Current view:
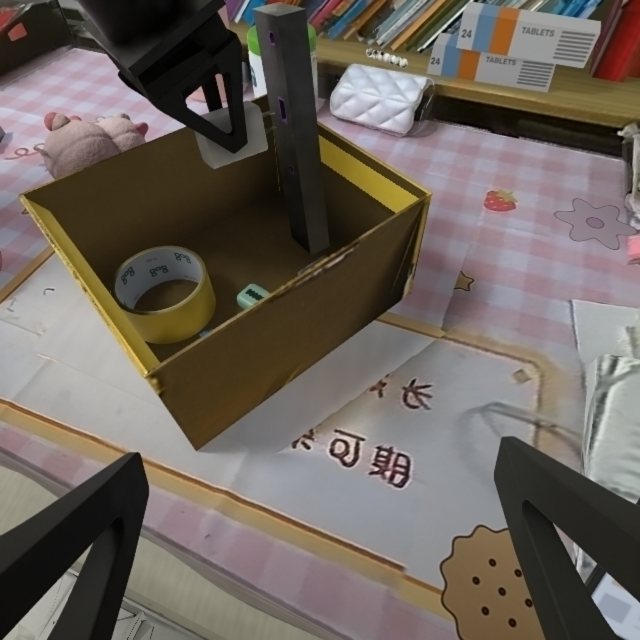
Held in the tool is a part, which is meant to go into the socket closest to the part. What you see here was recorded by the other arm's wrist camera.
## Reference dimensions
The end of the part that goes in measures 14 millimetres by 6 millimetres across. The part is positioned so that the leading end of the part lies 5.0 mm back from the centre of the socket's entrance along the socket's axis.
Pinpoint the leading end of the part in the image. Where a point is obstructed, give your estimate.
(274, 119)
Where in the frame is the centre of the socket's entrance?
(283, 110)
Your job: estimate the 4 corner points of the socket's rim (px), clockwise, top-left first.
(278, 98), (283, 101), (287, 122), (282, 119)
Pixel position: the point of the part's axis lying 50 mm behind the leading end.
(219, 138)
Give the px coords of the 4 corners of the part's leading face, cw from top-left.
(271, 109), (275, 111), (278, 129), (274, 127)
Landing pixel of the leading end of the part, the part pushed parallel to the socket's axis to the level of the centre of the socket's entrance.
(280, 117)
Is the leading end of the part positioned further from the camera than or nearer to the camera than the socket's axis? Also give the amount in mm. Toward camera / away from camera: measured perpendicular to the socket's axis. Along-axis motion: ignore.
further, 9.5 mm
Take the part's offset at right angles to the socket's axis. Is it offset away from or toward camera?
Away
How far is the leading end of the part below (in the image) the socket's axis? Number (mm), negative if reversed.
4.2
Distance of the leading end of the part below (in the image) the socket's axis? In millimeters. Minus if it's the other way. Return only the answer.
4.2
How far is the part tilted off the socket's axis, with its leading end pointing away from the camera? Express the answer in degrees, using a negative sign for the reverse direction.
1.0
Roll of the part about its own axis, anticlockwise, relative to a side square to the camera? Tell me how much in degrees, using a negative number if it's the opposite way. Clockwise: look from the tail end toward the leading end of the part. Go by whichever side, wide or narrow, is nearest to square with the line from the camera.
-20.0
